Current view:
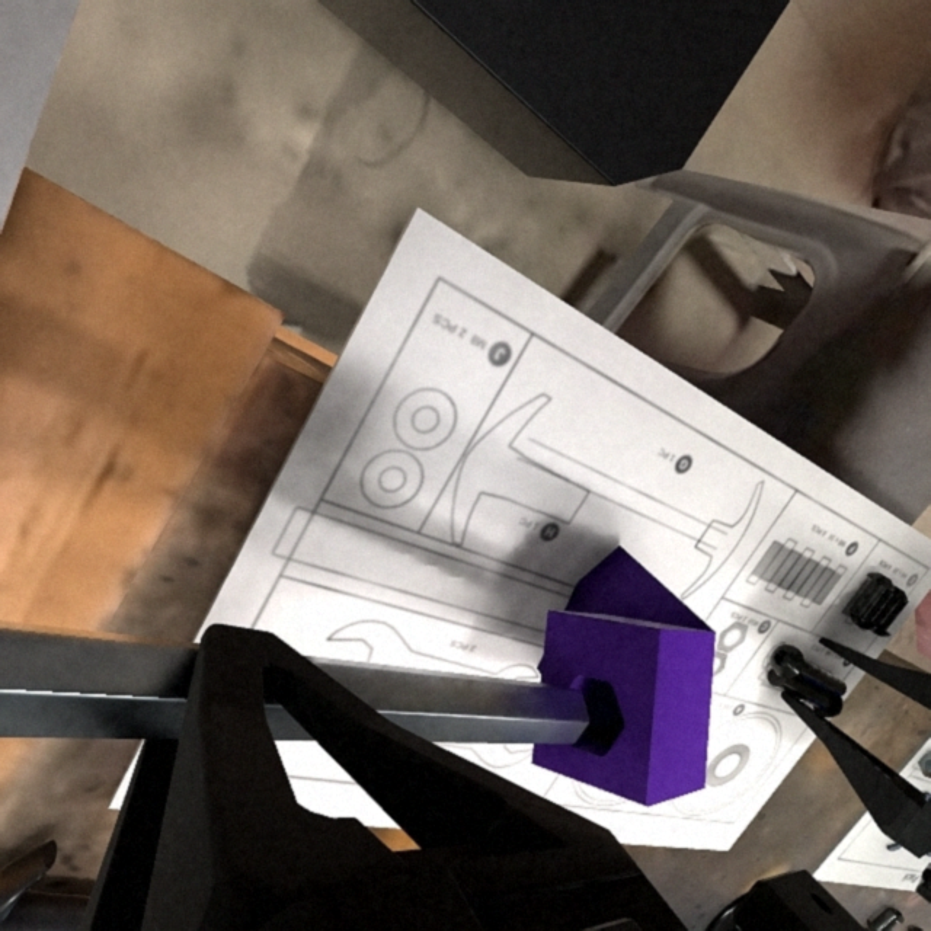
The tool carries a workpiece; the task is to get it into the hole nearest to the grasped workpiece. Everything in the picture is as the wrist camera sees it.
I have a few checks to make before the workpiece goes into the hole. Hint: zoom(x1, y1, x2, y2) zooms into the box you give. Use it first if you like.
zoom(370, 540, 630, 800)
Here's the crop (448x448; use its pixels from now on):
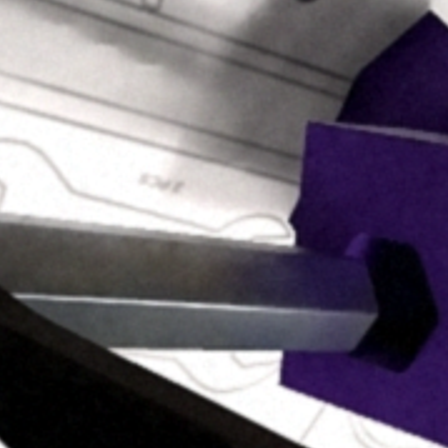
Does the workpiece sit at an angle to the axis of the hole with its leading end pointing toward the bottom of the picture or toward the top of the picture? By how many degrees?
5 deg down
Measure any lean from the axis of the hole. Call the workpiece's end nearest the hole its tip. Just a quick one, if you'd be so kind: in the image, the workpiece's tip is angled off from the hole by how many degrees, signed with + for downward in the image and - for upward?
+5°
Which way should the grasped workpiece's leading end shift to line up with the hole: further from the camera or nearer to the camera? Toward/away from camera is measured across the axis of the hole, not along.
nearer
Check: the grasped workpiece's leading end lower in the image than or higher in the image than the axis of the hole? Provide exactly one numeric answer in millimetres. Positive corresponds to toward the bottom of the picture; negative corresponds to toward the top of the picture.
-1.1
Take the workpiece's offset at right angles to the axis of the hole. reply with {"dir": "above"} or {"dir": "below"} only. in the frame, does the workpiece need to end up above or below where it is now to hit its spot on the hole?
{"dir": "below"}
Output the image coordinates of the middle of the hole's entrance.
(380, 301)
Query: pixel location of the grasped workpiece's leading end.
(337, 299)
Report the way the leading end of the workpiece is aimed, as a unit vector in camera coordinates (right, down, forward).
[0.67, 0.29, 0.68]
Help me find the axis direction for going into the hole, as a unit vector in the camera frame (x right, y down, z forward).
[0.68, 0.20, 0.71]
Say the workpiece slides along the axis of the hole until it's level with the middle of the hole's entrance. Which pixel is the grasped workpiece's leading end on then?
(348, 298)
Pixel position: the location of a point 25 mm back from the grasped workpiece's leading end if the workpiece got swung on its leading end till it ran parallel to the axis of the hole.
(252, 309)
